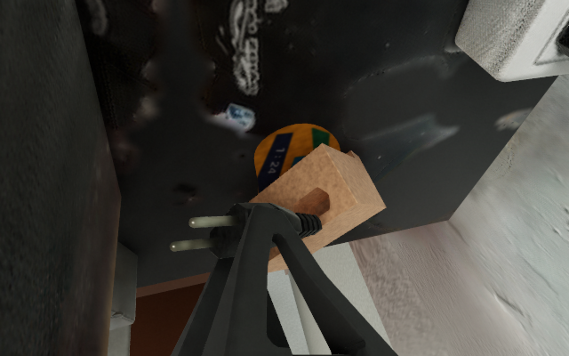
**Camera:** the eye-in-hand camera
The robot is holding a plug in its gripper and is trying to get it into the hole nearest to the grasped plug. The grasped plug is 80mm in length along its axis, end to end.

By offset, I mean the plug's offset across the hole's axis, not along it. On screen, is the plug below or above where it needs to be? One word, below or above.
below
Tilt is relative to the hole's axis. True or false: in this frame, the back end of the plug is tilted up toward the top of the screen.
False
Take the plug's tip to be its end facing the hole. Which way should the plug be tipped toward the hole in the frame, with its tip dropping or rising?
dropping
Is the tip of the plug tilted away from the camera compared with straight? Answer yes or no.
no
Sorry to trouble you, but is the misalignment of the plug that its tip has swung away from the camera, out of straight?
No
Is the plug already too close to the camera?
Yes
